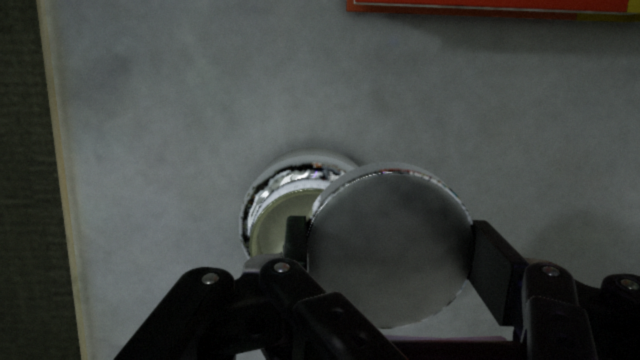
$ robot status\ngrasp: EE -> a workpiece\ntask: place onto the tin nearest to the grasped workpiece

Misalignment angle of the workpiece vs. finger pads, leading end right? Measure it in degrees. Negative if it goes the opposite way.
1

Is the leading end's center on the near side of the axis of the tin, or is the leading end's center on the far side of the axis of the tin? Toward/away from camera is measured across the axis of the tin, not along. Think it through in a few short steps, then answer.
Leading end at [384, 240], tin at [311, 248]
Gap along the axis ≈ 38.0 mm
Pushed straight on, it lands at [372, 209]
Its miss has a component of 28.6 px to the near side
Scale that way ≈ 1.95 px/mm
Offset = 28.6 / 1.95 = 14.7 mm
Answer: Near side

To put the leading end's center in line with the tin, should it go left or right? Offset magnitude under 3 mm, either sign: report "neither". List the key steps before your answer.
Leading end at [384, 240], tin at [311, 248]
Gap along the axis ≈ 38.0 mm
Pushed straight on, it lands at [372, 209]
Its miss has a component of 66.3 px right
Scale that way ≈ 2.08 px/mm
Offset = 66.3 / 2.08 = 31.9 mm
Answer: Left
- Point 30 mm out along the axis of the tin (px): [311, 278]
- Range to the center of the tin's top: 21.3 cm
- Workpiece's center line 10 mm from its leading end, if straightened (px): [389, 251]
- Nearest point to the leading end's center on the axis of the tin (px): [311, 287]
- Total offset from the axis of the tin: 35.0 mm
